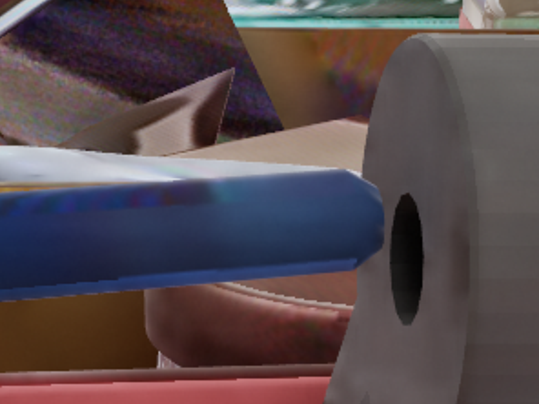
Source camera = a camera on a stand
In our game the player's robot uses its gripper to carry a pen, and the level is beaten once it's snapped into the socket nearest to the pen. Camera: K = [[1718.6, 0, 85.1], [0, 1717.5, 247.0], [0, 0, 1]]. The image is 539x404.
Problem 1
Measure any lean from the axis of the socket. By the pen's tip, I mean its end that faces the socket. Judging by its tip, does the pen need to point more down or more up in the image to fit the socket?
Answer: down
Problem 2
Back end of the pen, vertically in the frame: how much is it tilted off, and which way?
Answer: 4.6°, down
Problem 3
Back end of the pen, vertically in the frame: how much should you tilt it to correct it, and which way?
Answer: 4.6°, up
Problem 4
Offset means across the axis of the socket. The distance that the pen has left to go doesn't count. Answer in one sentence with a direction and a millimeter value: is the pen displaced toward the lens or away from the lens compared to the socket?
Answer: It is displaced 8 mm toward the lens.
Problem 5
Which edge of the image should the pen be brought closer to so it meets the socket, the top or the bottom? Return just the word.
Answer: bottom
